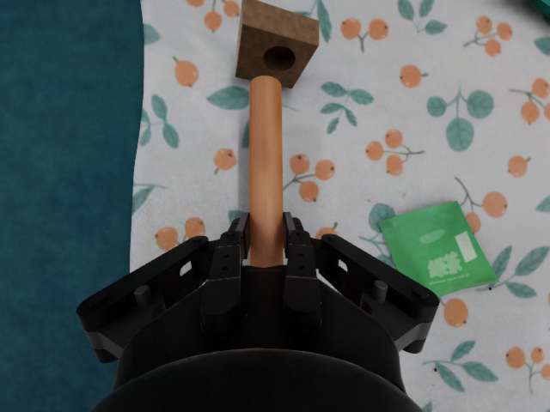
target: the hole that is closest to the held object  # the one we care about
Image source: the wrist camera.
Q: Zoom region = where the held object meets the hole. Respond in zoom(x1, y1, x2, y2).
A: zoom(180, 20, 390, 230)
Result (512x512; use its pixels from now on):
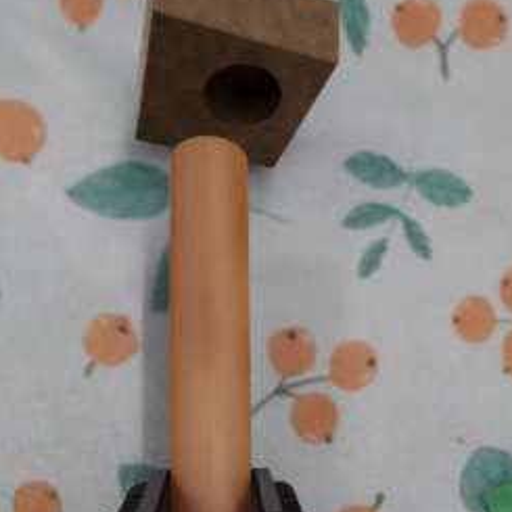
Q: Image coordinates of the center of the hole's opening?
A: [242, 97]
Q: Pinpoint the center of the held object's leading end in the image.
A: [209, 160]
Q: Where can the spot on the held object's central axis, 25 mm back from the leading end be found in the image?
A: [209, 232]
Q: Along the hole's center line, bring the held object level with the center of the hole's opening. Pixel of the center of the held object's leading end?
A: [209, 89]
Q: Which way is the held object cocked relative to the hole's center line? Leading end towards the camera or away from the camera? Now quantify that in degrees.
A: 0°
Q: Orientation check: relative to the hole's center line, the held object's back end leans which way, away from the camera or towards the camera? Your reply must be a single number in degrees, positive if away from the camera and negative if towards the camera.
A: 0
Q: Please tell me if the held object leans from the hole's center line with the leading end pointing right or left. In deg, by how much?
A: 1° left
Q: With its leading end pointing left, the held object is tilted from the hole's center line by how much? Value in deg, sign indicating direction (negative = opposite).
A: 1
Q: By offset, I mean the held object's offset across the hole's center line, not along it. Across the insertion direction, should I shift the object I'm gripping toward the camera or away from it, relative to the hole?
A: I should shift it away from the camera.
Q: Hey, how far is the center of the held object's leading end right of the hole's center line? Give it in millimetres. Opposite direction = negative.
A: -11.5
